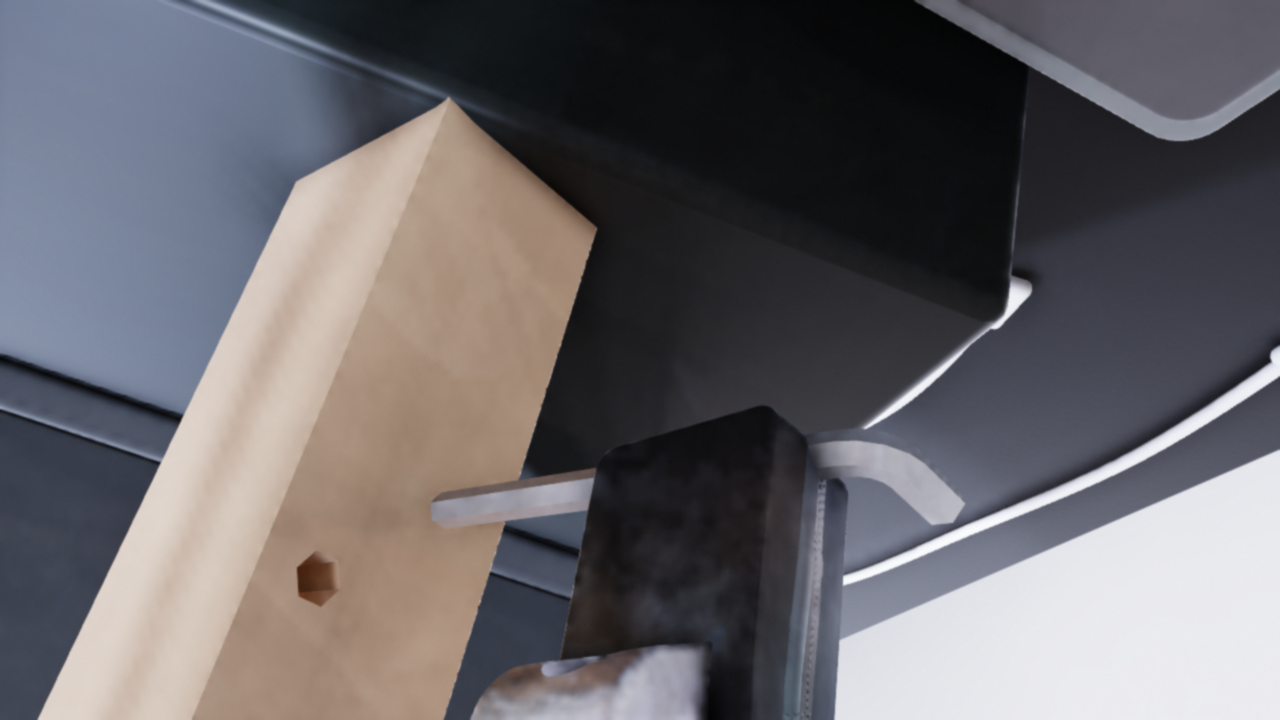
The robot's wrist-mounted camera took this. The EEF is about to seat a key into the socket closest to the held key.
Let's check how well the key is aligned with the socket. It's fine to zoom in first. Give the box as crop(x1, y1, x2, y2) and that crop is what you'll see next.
crop(230, 270, 680, 720)
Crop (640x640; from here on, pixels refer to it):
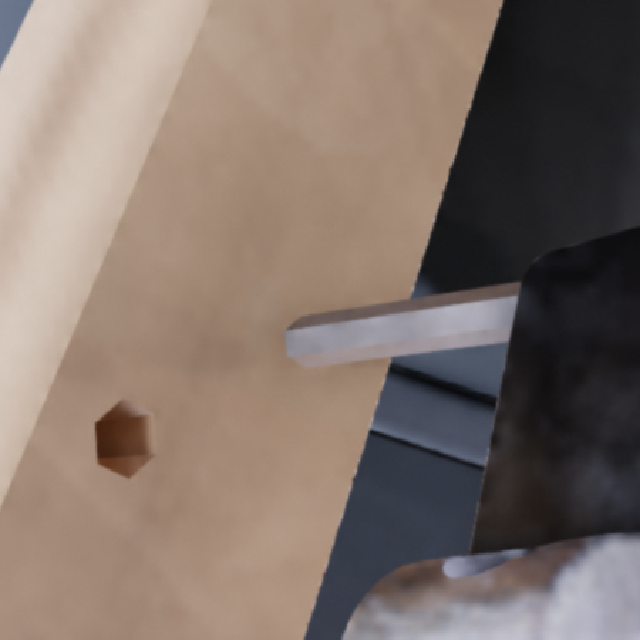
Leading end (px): (303, 342)
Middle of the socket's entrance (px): (126, 438)
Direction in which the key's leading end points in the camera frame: [-0.76, 0.17, 0.62]
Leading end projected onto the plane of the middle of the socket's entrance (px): (100, 373)
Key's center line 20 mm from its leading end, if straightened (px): (462, 317)
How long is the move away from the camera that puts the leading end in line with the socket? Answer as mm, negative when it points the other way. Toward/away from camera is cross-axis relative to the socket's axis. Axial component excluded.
2.2
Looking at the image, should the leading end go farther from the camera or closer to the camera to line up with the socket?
Farther
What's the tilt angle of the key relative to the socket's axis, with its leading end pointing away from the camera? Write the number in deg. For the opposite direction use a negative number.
-3
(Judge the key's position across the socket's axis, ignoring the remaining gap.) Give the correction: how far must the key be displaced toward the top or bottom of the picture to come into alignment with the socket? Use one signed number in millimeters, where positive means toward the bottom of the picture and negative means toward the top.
+6.7 mm
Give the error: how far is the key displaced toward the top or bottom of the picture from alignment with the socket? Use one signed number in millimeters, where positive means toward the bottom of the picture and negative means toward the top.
-6.7 mm
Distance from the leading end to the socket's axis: 7.0 mm
